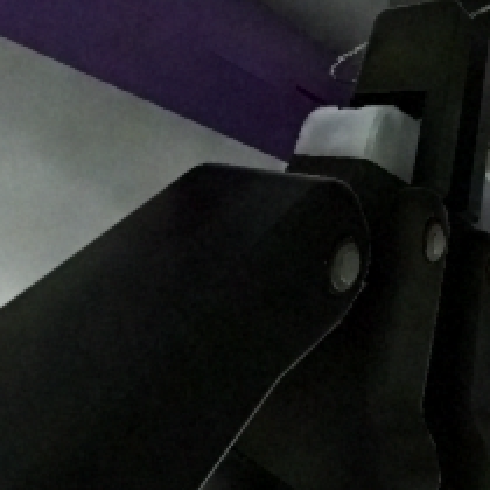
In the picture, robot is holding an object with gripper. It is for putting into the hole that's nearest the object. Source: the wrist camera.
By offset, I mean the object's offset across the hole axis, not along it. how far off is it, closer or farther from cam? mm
farther, 2 mm
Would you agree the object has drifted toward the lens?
No
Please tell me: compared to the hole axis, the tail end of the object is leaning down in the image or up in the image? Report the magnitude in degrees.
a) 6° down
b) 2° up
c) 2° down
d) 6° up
a
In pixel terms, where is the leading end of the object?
[334, 79]
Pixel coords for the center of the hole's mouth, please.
[312, 96]
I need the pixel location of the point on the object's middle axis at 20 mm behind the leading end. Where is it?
[402, 42]
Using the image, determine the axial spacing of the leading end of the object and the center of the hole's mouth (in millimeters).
6
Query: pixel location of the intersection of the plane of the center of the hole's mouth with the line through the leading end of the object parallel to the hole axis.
[315, 92]
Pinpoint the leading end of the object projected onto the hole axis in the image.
[331, 83]
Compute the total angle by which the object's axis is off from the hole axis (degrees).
6
